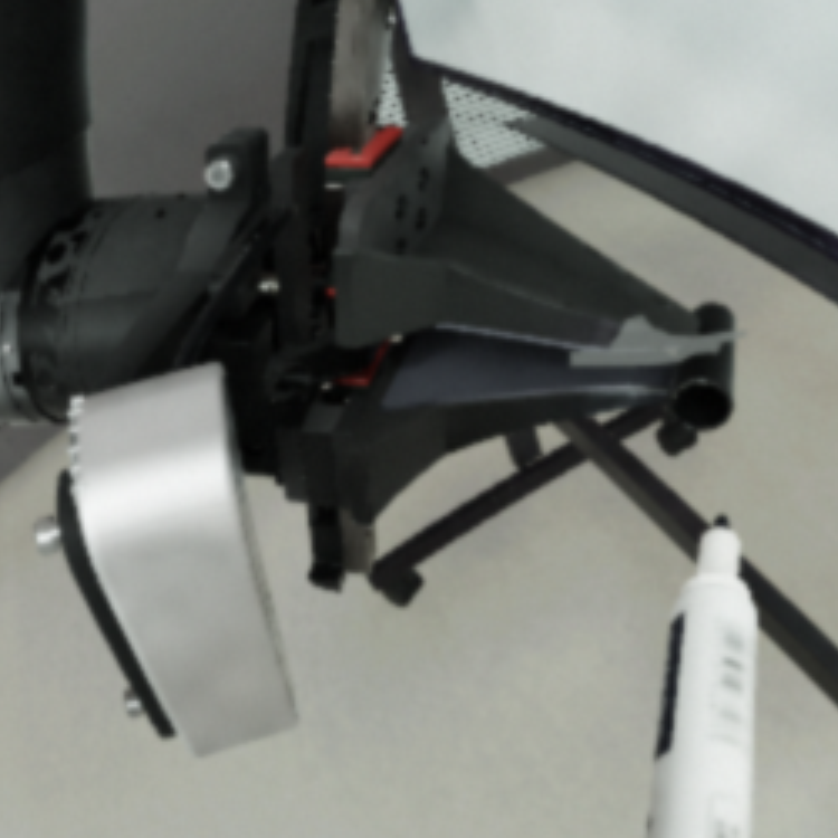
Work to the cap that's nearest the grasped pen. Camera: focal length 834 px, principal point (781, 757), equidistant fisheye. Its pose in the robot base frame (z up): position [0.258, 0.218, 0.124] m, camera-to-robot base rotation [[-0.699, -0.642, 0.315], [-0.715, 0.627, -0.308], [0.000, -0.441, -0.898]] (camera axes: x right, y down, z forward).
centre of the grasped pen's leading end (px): (722, 516)
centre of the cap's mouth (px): (700, 406)
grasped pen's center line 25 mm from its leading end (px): (714, 606)
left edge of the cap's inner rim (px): (672, 404)
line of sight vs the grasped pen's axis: 40°
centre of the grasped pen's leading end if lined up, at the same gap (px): (689, 488)
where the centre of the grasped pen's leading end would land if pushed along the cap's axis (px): (728, 433)
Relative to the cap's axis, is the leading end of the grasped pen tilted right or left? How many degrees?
0°
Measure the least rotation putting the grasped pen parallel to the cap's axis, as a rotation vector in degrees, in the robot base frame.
[-3, -3, 0]
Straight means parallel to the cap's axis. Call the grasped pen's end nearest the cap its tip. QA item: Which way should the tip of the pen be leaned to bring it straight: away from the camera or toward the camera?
The tip should be leaned 4° toward the camera.
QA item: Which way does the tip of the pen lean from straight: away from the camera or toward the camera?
The tip leans 4° away from the camera.
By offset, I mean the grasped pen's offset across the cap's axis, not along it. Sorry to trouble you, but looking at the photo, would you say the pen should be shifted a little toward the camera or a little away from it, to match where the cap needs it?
toward
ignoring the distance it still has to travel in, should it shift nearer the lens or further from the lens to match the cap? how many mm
nearer the lens, 6.6 mm
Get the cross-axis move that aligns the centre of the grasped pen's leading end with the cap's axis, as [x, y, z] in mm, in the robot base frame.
[4.4, 3.8, 7.5]
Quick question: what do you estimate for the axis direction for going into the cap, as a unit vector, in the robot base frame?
[0.71, -0.70, -0.06]
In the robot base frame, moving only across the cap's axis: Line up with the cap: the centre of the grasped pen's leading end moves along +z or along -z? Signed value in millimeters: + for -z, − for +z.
-7.5
